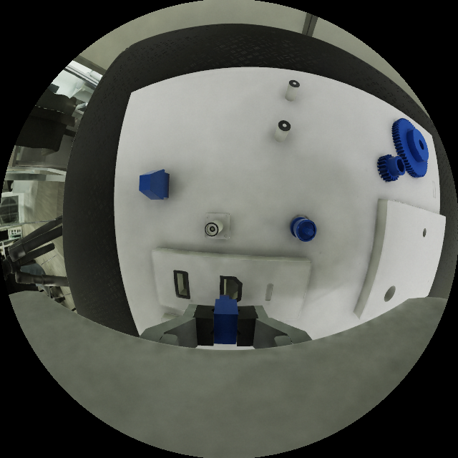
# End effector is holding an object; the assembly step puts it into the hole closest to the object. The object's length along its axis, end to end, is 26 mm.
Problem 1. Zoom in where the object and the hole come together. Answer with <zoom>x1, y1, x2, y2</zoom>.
<zoom>160, 260, 260, 360</zoom>
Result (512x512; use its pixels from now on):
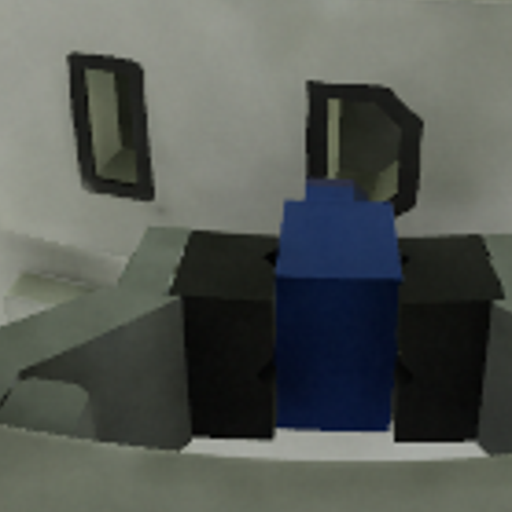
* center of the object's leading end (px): (335, 234)
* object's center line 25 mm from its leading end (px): (335, 355)
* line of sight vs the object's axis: 31°
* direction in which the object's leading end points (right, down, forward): [-0.02, -0.05, 1.00]
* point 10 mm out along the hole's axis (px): (352, 199)
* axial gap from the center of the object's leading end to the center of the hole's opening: 12.1 mm
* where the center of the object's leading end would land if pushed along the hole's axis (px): (349, 185)
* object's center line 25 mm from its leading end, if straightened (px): (296, 369)

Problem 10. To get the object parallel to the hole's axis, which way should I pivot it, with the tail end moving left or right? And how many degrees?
left, 8°

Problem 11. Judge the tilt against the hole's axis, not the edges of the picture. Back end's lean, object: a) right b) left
a

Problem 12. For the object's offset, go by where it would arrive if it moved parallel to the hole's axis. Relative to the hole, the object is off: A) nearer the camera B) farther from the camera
B

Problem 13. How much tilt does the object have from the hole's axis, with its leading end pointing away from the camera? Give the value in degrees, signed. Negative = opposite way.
7

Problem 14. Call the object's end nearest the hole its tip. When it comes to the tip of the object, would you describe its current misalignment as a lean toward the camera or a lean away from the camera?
Away
